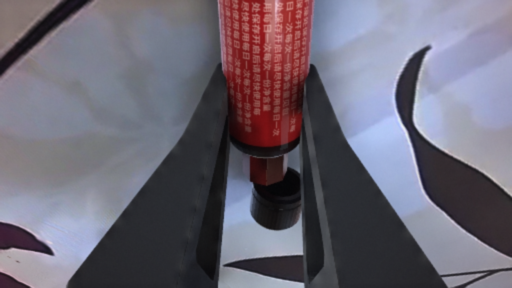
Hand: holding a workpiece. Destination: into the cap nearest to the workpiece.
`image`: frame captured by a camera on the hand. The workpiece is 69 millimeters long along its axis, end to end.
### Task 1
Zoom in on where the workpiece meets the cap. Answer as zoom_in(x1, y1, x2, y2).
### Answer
zoom_in(140, 20, 370, 250)
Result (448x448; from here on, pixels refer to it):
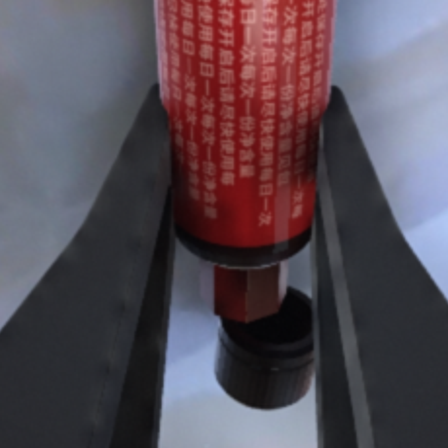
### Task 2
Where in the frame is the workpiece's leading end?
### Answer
x=243, y=292
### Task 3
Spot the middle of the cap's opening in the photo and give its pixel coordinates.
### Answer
x=274, y=315
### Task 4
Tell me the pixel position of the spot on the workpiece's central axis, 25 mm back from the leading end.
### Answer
x=244, y=175
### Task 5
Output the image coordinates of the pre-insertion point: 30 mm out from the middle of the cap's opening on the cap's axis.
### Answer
x=301, y=182
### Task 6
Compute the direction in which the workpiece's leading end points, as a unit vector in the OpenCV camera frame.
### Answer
[0.01, 0.79, 0.62]
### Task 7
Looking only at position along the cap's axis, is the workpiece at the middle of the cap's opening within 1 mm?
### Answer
No
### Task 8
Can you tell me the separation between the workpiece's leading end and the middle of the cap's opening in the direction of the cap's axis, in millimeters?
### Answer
6.3 mm
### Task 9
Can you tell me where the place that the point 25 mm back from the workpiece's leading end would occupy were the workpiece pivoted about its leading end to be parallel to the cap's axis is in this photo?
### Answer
x=262, y=177
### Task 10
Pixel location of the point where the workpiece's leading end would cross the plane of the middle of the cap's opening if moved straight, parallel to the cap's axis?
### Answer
x=239, y=318
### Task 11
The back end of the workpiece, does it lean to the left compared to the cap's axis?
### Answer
Yes
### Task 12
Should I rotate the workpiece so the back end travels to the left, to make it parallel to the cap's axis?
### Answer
No
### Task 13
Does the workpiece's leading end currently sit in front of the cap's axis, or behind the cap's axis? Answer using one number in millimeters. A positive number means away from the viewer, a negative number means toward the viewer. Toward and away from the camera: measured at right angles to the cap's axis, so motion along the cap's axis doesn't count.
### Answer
-2.5
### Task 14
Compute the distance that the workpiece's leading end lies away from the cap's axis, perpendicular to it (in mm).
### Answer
6.7 mm
